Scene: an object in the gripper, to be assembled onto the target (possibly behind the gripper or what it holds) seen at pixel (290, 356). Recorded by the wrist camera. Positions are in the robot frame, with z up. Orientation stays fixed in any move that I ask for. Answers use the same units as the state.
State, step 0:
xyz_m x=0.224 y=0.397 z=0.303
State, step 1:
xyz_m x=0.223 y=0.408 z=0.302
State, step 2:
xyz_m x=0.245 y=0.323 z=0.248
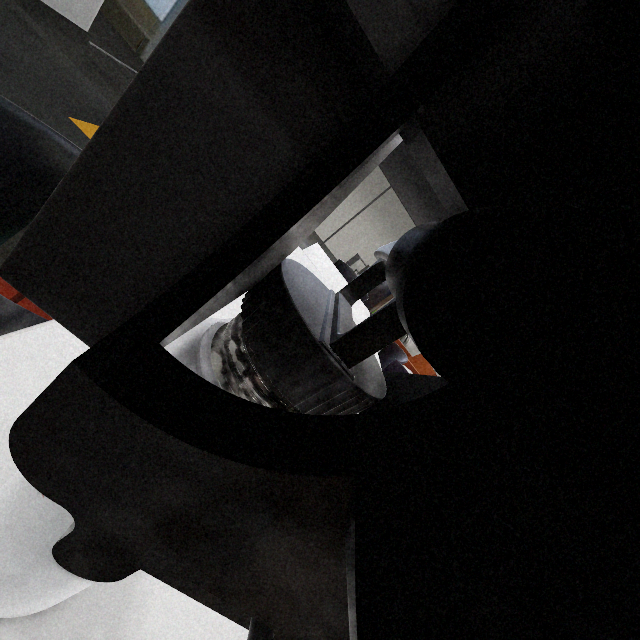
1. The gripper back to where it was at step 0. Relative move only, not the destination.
x=-0.021 y=0.074 z=0.055

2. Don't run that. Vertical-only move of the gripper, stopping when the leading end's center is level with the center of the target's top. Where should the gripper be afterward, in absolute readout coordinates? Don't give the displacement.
x=0.245 y=0.323 z=0.241

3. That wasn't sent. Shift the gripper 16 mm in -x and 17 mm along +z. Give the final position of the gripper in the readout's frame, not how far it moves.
x=0.229 y=0.323 z=0.265
